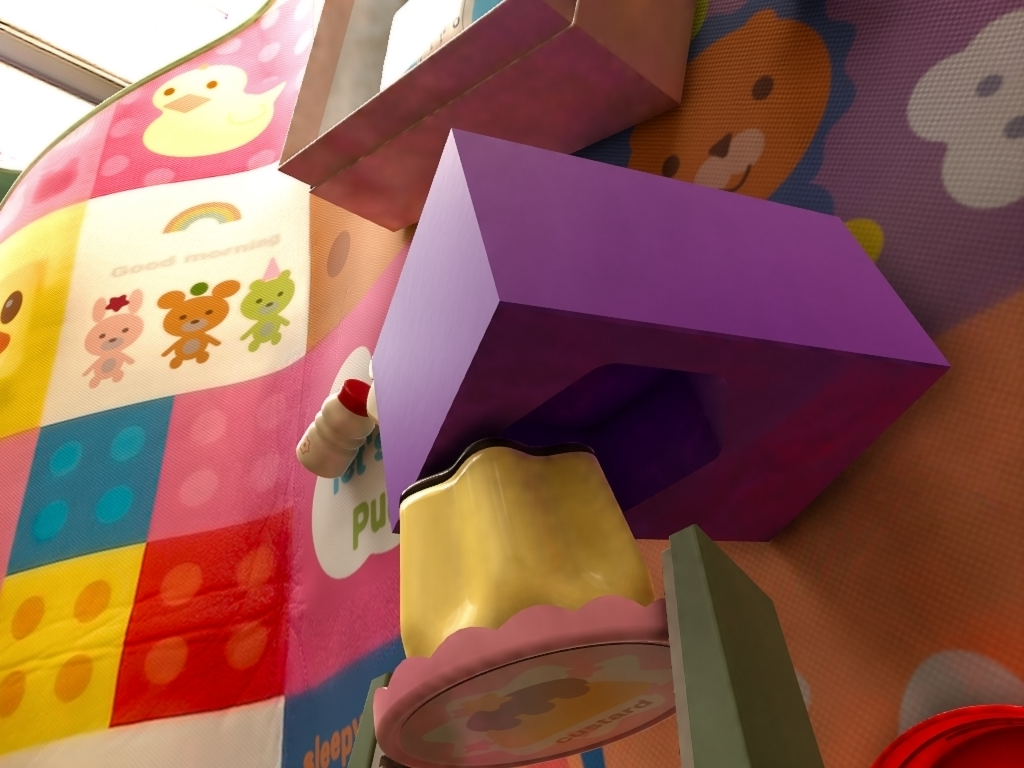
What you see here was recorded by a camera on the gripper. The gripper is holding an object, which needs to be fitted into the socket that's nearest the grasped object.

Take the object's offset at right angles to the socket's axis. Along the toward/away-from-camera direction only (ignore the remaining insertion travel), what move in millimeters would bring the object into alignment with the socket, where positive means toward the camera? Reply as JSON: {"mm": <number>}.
{"mm": 1.1}
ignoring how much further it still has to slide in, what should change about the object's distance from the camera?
make it closer
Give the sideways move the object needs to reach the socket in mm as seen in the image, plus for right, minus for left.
+23.3 mm
